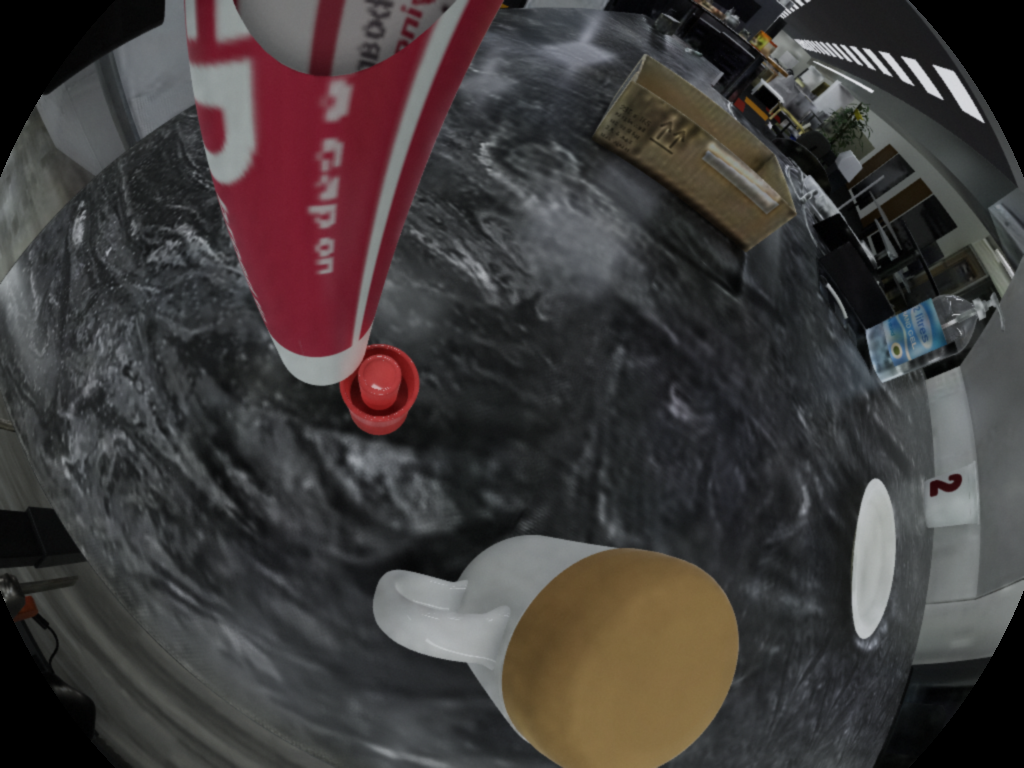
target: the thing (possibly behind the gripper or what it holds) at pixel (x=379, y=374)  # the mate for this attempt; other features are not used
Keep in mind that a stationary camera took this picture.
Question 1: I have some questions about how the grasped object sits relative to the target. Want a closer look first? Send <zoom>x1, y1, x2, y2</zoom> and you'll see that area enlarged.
<zoom>230, 210, 470, 450</zoom>
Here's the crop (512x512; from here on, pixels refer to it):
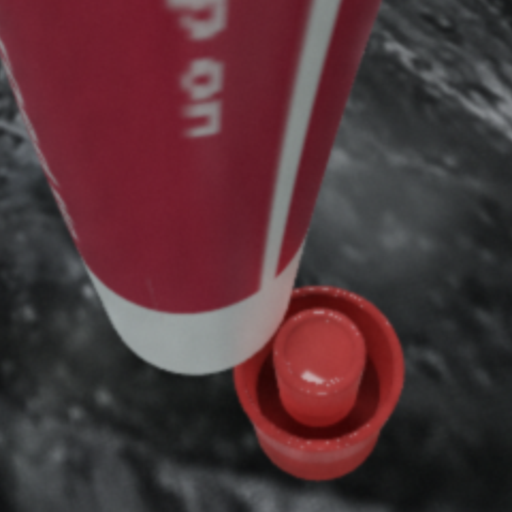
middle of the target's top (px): (319, 350)
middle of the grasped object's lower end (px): (197, 281)
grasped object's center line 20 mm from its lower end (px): (190, 183)
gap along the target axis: 1.21 cm
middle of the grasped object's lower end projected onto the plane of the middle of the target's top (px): (211, 330)
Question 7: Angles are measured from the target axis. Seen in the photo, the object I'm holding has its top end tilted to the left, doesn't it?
No
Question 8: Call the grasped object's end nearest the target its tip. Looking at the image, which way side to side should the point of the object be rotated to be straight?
Right
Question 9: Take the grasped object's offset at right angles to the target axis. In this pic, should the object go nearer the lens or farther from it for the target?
Nearer
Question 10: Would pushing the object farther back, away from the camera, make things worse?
Yes
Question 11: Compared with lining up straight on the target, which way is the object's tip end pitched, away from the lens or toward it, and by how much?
Away from the lens, 6°
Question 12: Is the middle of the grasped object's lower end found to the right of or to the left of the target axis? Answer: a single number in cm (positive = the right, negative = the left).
-1.07
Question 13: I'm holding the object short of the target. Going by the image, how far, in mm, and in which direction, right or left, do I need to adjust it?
10.7 mm, right
